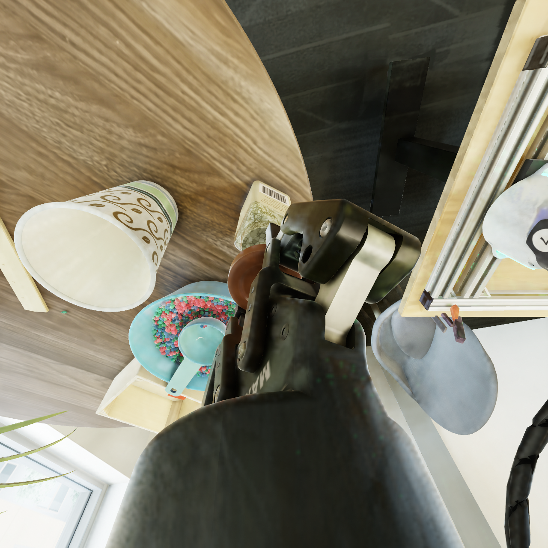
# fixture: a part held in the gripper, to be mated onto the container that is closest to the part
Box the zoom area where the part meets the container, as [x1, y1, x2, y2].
[200, 180, 330, 310]
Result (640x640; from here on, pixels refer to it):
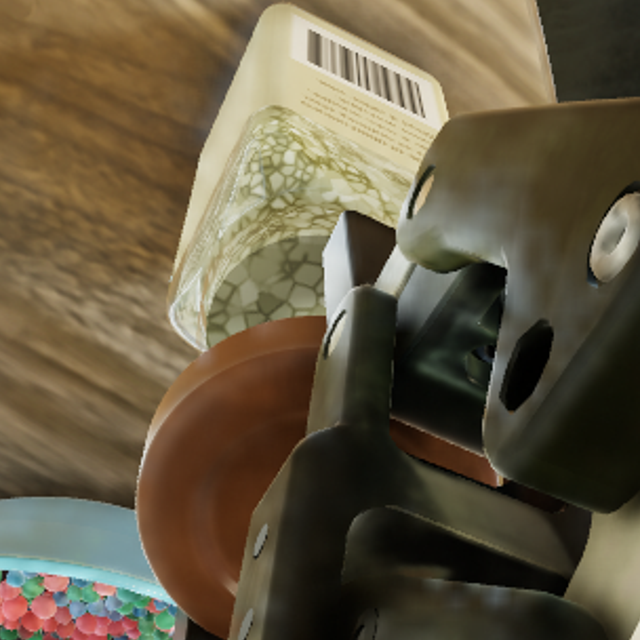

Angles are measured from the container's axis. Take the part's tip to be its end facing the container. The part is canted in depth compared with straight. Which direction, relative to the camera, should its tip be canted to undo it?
Toward the camera

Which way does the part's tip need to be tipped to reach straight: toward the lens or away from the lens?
Toward the lens, by 5°.

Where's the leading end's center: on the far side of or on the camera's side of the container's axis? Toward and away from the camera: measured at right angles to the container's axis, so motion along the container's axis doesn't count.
far side

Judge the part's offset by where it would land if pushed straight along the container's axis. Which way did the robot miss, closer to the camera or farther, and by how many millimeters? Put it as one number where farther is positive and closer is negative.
+2.1 mm

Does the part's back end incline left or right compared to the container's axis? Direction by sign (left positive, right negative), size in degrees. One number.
-1

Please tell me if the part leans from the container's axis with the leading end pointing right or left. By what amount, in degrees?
left, 1 deg
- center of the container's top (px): (318, 344)
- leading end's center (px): (316, 474)
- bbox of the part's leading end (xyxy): [144, 313, 488, 614]
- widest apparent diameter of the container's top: 243 px
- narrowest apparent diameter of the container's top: 216 px
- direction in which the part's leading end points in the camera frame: [-0.06, -0.50, 0.87]
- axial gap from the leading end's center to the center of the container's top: 31.1 mm
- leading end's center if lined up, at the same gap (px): (318, 460)
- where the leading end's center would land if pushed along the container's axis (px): (316, 356)
